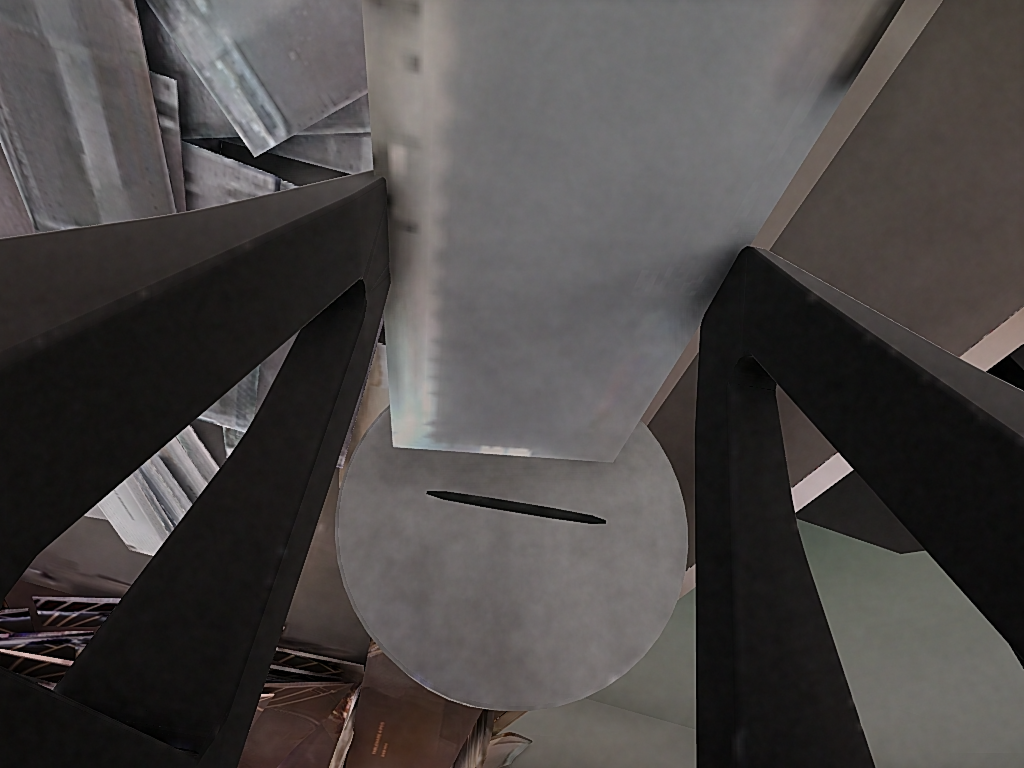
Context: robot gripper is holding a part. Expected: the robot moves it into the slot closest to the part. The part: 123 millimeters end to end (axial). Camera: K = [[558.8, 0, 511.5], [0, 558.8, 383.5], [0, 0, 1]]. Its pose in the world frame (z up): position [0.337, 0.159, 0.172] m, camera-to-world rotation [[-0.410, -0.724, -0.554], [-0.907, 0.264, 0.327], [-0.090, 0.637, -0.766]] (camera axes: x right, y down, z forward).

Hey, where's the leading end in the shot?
[505, 453]

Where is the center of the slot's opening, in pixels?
[516, 507]

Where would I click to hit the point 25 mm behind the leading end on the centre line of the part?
[523, 389]

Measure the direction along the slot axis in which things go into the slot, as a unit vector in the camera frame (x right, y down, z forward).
[-0.10, 0.50, 0.86]

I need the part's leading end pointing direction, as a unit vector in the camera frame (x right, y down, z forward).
[-0.14, 0.57, 0.81]

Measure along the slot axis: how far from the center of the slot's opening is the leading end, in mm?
33.6 mm

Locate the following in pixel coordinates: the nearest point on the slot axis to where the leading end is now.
[533, 459]

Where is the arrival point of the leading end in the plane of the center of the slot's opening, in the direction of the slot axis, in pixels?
[493, 502]

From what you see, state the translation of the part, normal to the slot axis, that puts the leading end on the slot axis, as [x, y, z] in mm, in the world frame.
[-3.5, -5.3, 0.3]

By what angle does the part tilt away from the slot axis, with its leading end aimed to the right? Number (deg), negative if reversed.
-1

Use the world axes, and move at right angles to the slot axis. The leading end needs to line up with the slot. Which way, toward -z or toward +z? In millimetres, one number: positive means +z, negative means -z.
+0.3

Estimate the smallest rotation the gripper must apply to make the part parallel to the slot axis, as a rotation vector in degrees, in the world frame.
[-3, -4, 1]

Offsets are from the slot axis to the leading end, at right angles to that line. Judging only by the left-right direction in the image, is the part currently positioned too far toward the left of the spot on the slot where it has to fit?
Yes

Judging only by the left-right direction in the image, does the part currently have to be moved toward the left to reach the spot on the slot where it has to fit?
No

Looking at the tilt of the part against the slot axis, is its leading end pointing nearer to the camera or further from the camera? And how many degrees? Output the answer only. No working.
5° nearer

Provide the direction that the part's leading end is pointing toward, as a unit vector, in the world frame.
[-0.80, 0.54, -0.25]
